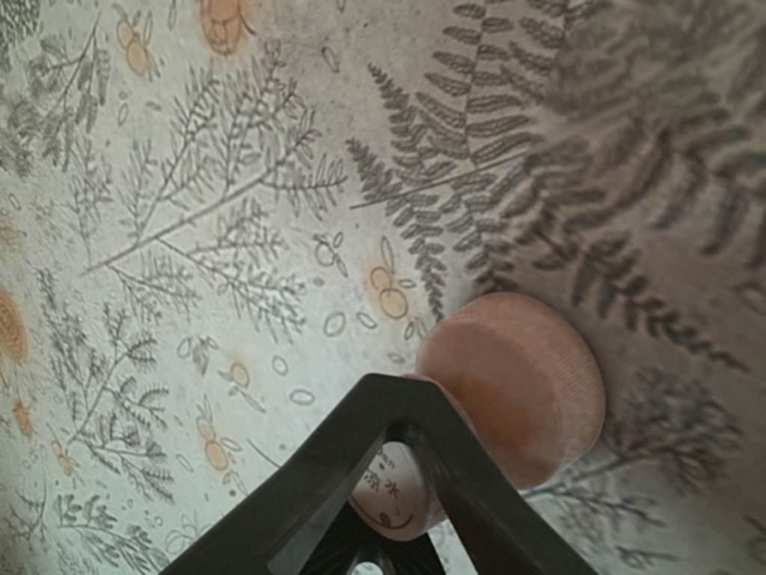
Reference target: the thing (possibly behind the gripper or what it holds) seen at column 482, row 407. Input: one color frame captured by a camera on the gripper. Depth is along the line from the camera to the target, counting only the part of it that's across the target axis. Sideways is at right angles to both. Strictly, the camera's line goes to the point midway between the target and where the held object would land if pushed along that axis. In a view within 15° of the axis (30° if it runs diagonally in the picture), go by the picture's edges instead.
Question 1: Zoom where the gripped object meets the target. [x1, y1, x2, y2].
[300, 185, 690, 575]
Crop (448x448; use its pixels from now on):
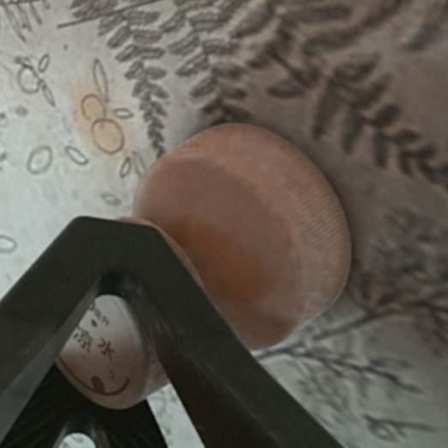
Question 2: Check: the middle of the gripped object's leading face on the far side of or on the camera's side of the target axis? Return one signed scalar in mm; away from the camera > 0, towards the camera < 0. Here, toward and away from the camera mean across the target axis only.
+7
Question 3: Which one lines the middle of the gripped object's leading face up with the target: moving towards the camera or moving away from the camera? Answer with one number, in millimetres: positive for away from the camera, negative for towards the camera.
-7
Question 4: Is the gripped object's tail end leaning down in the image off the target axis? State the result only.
no
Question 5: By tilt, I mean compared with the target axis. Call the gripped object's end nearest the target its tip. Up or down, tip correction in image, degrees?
Up 3.3°
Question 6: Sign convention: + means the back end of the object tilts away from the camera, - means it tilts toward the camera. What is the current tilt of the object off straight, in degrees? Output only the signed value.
+2.4
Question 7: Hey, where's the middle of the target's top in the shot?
[209, 255]
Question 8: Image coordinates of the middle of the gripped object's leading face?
[149, 294]
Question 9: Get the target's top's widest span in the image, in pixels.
219 px
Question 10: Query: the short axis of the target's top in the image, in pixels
149 px
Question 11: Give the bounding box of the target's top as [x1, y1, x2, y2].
[128, 153, 302, 353]
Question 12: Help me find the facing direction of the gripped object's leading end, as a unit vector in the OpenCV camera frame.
[0.73, -0.29, 0.62]
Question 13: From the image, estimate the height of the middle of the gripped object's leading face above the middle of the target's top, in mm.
11 mm
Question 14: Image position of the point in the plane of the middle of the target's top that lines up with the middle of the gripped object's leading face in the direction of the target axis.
[188, 268]
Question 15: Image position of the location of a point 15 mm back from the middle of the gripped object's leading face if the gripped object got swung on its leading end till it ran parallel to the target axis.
[90, 334]
